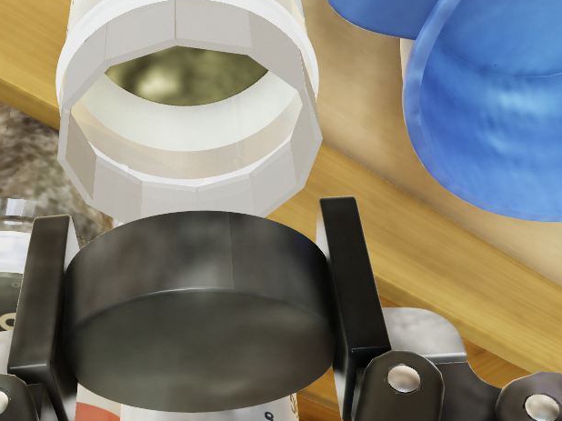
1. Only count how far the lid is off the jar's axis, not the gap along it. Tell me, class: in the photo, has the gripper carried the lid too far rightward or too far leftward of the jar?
It has carried it too far rightward.
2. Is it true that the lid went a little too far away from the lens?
Yes
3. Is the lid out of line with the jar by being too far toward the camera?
No
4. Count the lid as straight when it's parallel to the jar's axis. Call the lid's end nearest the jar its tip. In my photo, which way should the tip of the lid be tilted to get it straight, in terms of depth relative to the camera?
Away from the camera
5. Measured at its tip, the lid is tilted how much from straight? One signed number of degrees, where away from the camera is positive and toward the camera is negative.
-7.9°
